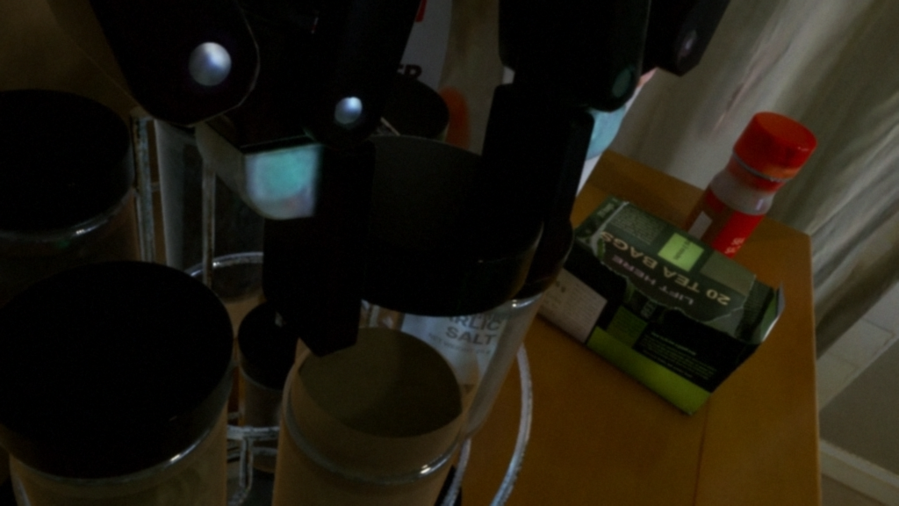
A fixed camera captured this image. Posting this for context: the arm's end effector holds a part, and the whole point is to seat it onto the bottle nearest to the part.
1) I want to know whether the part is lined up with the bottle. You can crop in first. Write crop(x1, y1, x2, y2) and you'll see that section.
crop(170, 26, 650, 506)
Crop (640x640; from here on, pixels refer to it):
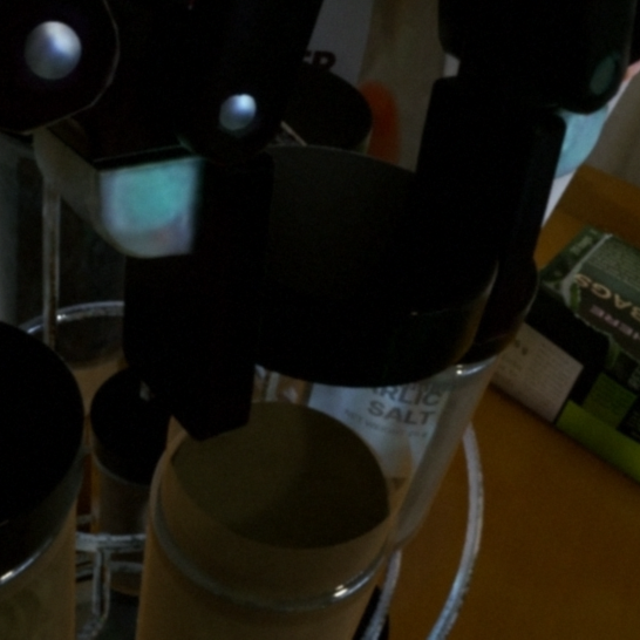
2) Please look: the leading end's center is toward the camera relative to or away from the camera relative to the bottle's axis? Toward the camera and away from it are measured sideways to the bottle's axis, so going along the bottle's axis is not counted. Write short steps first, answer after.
Leading end at [328, 287], bottle at [281, 483]
Gap along the axis ≈ 38.5 mm
Pushed straight on, it lands at [286, 447]
Its miss has a component of 36.3 px away from the camera
Scale that way ≈ 4.69 px/mm
Offset = 36.3 / 4.69 = 7.7 mm
Final answer: Away
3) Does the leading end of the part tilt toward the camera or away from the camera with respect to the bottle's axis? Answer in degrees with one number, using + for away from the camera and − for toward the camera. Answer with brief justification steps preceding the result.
Leading end at [328, 287]
10 mm back along its center line: [341, 230]
If it were straight, that would be at [342, 235]
The difference has a component of 5.8 px away from the camera
At about 4.3 px/mm, that's 5.8 / 4.3 = 1.3 mm
Its tail end leans asin(1.3 / 10) = 7° that way, so its leading end points toward the camera
Final answer: -7
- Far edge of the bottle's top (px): [303, 403]
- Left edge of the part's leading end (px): [178, 250]
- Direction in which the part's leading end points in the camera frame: [-0.22, 0.81, 0.55]
